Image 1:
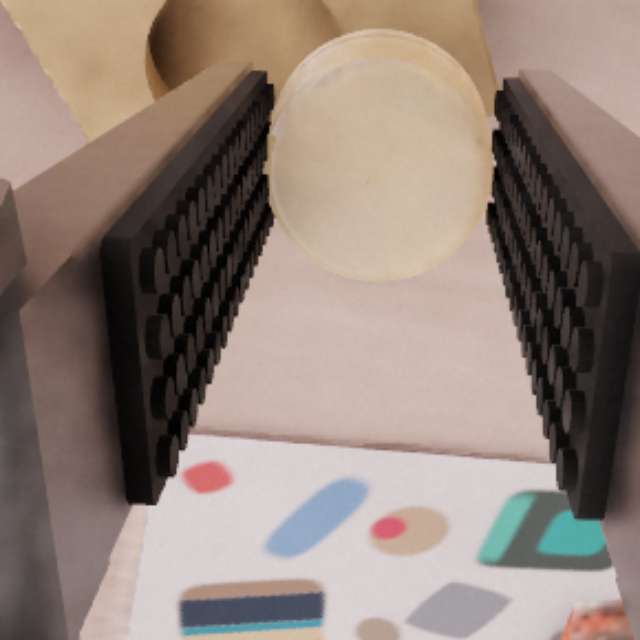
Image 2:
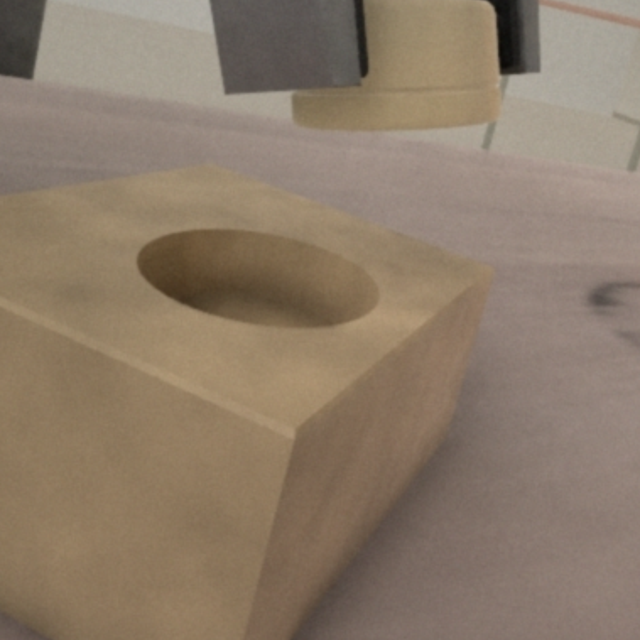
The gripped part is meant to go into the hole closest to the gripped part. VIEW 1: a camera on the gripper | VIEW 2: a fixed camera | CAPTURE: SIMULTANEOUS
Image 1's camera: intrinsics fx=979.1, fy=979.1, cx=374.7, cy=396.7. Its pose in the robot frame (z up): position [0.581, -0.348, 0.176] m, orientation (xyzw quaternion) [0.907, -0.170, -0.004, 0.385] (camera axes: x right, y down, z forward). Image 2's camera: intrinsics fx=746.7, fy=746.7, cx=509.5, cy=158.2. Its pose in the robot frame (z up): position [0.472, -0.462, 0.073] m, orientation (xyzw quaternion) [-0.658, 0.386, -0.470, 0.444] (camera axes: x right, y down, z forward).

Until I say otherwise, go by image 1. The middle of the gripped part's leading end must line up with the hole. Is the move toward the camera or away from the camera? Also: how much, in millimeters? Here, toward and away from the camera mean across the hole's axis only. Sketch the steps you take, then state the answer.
Image 1: leading end at (379, 141), hole at (247, 69)
Image 2: leading end at (399, 120), hole at (265, 272)
Let g be the gap along the axis, d the offset away from image 1's camera, and s the offset to the right in image 1
s ≈ 17.4 mm
In image 1 it looks 10.1 mm out along the axis: 0.44 g + 0.89 d - 0.11 s = 10.1
In image 2 it looks 24.9 mm out along the axis: 0.93 g - 0.25 d + 0.28 s = 24.9
Solving: g = 22.2 mm, d = 2.5 mm
Final answer: 2.5 mm toward
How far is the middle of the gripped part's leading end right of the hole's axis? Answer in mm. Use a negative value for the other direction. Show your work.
Leading end at (379, 141), hole at (247, 69)
Gap along the axis ≈ 22.3 mm
Pushed straight in, it lands at (361, 67)
Its miss has a component of 112.4 px right
Scale that way ≈ 6.46 px/mm
Offset = 112.4 / 6.46 = 17.4 mm
Final answer: 17.4
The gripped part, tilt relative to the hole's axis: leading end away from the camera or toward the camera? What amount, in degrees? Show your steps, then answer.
If it were straight, the gripped part would be seen about 31° from end-on
It's seen about 15° from end-on
Its back end leans 31 - 15 = 16° toward the camera, so its leading end points away from the camera
Final answer: 16° away
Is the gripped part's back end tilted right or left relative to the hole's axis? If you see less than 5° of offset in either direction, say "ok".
left
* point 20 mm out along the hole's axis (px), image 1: (252, 135)
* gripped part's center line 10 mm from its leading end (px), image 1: (378, 162)
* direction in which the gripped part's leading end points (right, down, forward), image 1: [0.02, -0.50, 0.87]
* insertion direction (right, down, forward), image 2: [-0.28, 0.95, 0.17]
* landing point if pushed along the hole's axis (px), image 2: (362, 260)
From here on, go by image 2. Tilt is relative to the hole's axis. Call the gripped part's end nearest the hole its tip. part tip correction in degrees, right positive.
-16
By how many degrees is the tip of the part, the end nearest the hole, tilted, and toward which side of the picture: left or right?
16° to the right
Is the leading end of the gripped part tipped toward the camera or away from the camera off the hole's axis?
toward
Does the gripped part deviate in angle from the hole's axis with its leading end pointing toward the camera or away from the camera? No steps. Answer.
toward
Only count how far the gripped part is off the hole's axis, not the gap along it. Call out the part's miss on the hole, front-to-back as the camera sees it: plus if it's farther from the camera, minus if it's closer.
+12.2 mm
